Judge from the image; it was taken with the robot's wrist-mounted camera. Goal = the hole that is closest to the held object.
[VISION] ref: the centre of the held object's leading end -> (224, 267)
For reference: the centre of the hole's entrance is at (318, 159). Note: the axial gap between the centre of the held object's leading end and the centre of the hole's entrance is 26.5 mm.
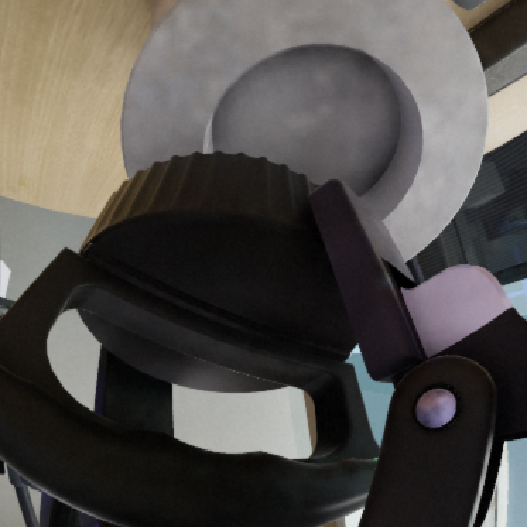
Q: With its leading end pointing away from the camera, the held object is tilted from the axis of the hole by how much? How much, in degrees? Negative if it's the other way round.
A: 0

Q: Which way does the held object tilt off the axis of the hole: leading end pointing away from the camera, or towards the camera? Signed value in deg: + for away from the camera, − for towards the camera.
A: 0

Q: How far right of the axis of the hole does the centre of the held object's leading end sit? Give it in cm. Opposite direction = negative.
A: -2.8

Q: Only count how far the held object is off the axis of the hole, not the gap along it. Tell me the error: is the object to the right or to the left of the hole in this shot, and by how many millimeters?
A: To the left, 28 millimeters

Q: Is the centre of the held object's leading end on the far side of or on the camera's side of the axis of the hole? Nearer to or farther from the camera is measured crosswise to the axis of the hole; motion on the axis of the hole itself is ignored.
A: far side

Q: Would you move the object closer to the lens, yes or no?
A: Yes
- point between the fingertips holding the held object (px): (220, 268)
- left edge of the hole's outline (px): (204, 168)
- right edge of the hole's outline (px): (423, 149)
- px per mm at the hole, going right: 3.3
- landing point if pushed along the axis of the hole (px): (231, 210)
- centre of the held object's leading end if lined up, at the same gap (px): (335, 209)
